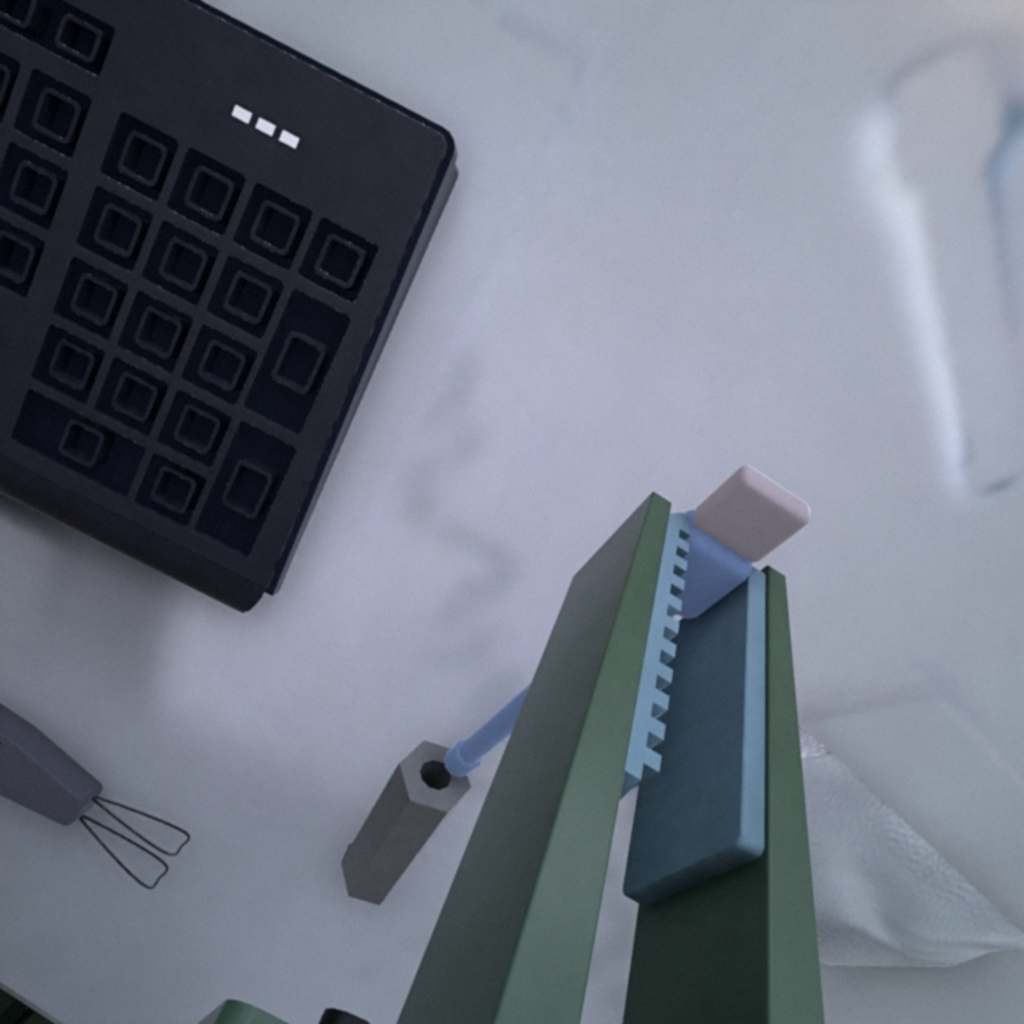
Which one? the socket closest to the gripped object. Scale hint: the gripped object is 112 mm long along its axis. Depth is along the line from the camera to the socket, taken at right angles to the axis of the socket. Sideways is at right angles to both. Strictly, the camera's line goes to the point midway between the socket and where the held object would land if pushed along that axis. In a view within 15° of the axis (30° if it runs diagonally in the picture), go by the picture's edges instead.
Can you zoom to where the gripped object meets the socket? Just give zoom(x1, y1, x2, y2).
zoom(390, 710, 520, 840)
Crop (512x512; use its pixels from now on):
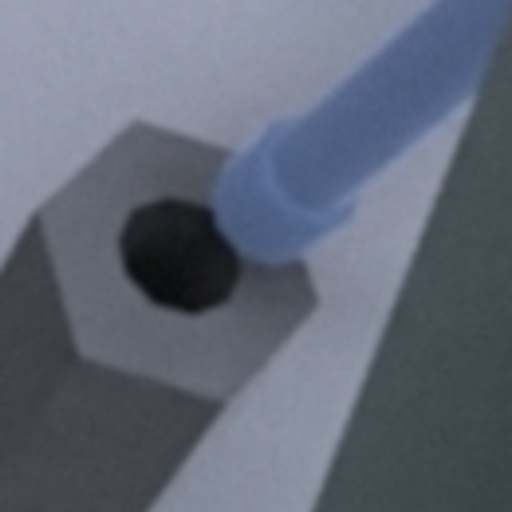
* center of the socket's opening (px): (179, 255)
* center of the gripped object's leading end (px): (261, 212)
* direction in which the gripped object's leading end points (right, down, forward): [-0.44, 0.57, 0.69]
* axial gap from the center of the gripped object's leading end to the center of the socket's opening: 0.4 cm
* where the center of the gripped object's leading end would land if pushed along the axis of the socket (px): (241, 242)
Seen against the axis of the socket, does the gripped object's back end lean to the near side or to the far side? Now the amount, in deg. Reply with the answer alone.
5.6 deg to the near side
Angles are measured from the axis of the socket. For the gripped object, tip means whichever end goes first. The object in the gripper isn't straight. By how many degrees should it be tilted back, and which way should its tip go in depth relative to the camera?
5.6°, tip toward the camera
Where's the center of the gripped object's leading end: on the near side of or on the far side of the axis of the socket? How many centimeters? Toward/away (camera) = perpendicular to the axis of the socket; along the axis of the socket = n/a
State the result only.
0.3 cm to the far side
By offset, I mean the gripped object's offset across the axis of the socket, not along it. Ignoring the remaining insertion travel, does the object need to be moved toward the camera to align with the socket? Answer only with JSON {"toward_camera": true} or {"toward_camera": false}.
{"toward_camera": true}
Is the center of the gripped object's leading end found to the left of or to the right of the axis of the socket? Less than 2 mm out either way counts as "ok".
right
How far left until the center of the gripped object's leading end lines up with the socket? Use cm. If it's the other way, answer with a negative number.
0.3
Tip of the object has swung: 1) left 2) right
1
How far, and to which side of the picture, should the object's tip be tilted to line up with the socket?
7.4° to the right
